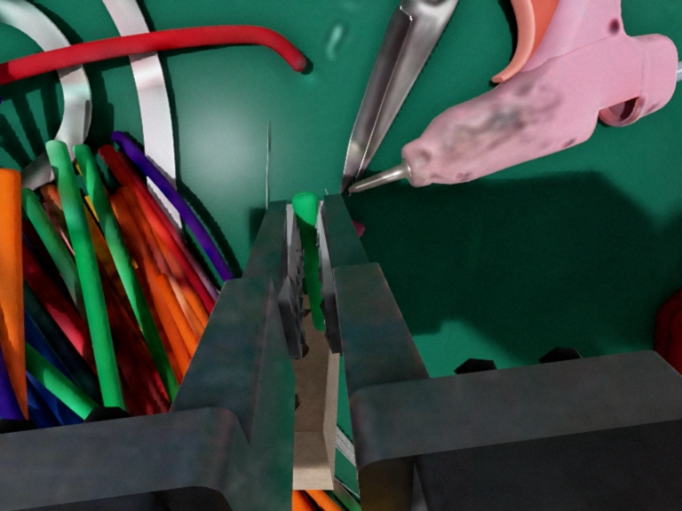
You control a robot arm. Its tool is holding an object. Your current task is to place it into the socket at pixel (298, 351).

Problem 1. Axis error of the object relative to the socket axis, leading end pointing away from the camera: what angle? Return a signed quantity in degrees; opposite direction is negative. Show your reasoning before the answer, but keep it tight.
Leading end at (324, 326)
30 mm back along its center line: (311, 246)
If it were straight, that would be at (313, 244)
The difference has a component of 1.2 px toward the camera
At about 1.88 px/mm, that's 1.2 / 1.88 = 0.6 mm
Its tail end leans asin(0.6 / 30) = 1° that way, so its leading end points away from the camera
Final answer: 1
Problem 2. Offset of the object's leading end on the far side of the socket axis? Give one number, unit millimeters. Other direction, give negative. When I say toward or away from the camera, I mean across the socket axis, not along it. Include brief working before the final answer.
Leading end at (324, 326), socket at (298, 351)
Gap along the axis ≈ 13.5 mm
Pushed straight in, it lands at (328, 355)
Its miss has a component of 10.4 px toward the camera
Scale that way ≈ 2.23 px/mm
Offset = 10.4 / 2.23 = 4.7 mm
Final answer: -4.7
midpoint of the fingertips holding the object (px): (309, 226)
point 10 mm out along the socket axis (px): (294, 330)
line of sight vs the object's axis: 45 degrees
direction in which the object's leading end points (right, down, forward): [0.08, 0.83, 0.55]
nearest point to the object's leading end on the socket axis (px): (292, 322)
